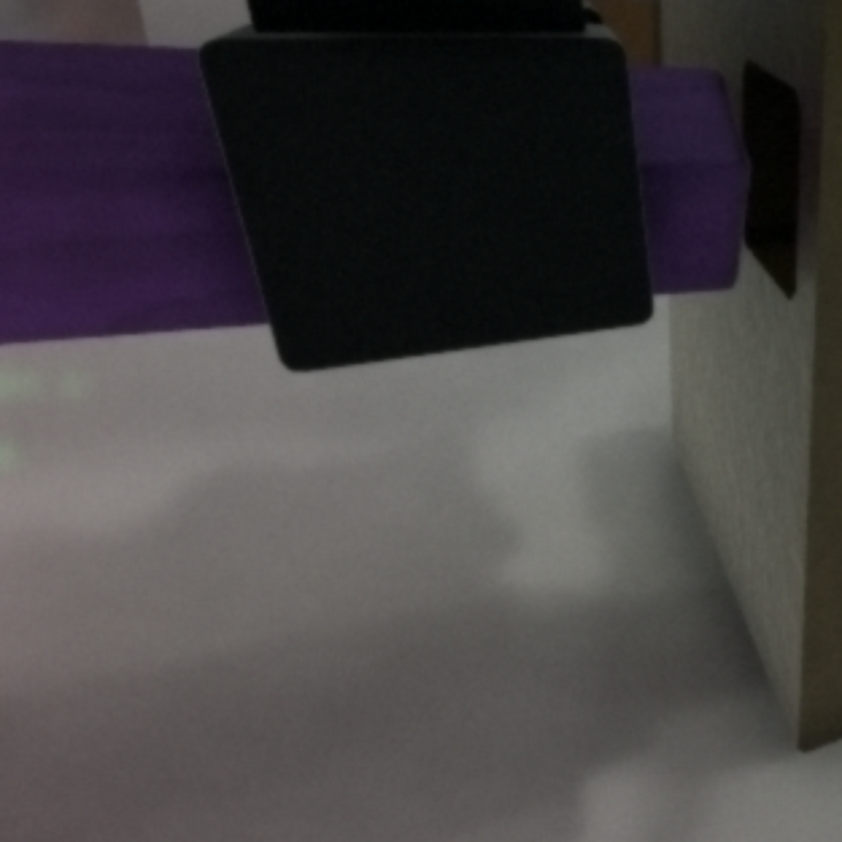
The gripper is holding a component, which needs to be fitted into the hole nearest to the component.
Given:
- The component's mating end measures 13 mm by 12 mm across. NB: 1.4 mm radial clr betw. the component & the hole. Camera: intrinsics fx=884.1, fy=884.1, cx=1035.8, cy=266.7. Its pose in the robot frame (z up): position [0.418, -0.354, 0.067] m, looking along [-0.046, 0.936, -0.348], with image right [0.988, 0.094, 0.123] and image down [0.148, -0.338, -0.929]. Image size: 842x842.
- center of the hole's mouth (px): (767, 176)
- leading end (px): (731, 180)
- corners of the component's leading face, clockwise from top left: (724, 61), (755, 165), (738, 298), (713, 192)
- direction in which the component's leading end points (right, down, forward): [0.87, -0.07, 0.48]
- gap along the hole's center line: 2.7 mm
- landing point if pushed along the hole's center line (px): (767, 179)
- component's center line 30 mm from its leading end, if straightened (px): (192, 199)
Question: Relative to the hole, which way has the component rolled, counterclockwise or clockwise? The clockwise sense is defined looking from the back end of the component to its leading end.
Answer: clockwise
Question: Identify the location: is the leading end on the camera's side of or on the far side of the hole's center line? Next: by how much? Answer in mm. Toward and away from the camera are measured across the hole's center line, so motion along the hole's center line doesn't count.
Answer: far side, 0.2 mm
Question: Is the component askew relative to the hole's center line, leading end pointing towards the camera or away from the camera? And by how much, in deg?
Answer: towards, 4°
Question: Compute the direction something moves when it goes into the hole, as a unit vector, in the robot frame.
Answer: [0.80, 0.61, 0.00]
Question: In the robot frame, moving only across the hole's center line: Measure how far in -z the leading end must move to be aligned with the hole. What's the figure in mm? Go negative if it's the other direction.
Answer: -0.3
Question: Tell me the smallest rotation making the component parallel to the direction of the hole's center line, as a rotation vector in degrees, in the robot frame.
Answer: [0, 0, 4]
